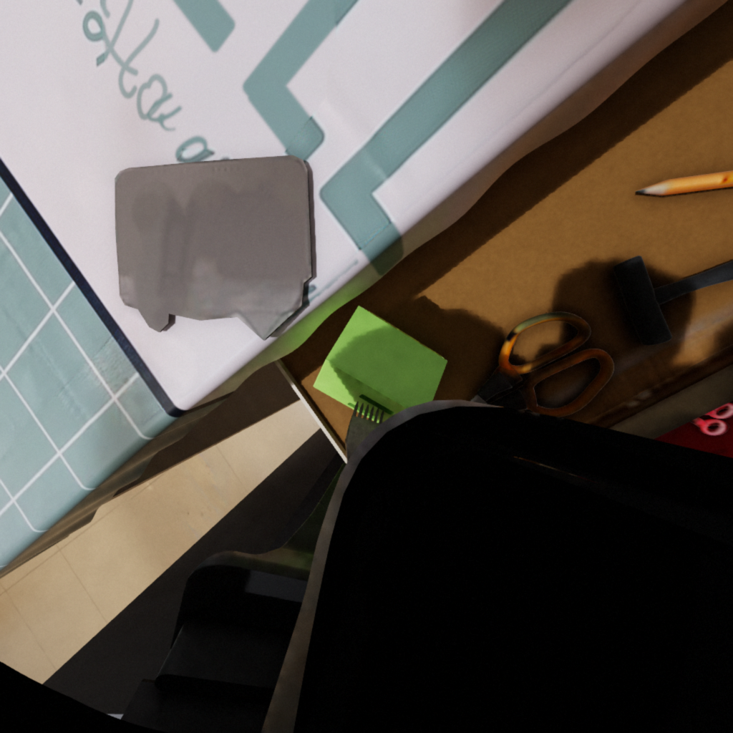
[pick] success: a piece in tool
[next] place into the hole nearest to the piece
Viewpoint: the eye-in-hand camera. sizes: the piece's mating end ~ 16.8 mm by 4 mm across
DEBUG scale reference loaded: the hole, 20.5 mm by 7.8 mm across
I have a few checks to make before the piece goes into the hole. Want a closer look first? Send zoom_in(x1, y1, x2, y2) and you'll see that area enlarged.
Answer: zoom_in(320, 370, 420, 470)
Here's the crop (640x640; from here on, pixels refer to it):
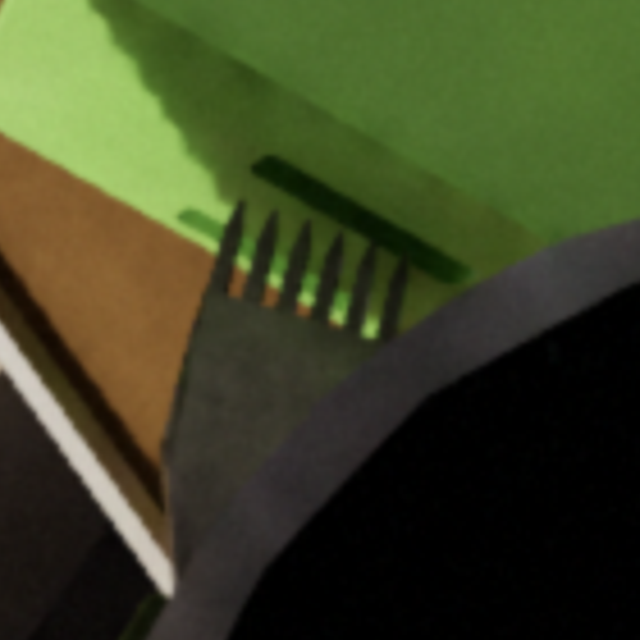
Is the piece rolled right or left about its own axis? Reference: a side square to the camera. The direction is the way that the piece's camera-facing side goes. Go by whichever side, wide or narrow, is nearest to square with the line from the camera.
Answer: right
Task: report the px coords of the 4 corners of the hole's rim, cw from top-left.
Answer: (245, 169), (270, 152), (483, 275), (448, 286)
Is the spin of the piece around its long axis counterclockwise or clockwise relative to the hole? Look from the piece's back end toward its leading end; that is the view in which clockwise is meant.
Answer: counterclockwise
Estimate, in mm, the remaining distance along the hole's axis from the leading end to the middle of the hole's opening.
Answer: 1.5 mm
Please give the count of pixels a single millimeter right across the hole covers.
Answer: 12.0
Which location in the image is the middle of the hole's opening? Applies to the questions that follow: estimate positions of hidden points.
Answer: (362, 221)
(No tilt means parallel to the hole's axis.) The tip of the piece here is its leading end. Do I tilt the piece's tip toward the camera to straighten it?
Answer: No.
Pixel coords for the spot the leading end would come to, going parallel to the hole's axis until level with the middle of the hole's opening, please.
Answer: (333, 209)
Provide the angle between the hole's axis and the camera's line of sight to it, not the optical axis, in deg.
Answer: 73.6
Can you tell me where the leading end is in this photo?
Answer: (325, 224)
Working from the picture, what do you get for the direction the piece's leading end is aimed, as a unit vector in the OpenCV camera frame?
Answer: [0.25, -0.90, 0.36]
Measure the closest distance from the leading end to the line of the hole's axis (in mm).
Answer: 2.7
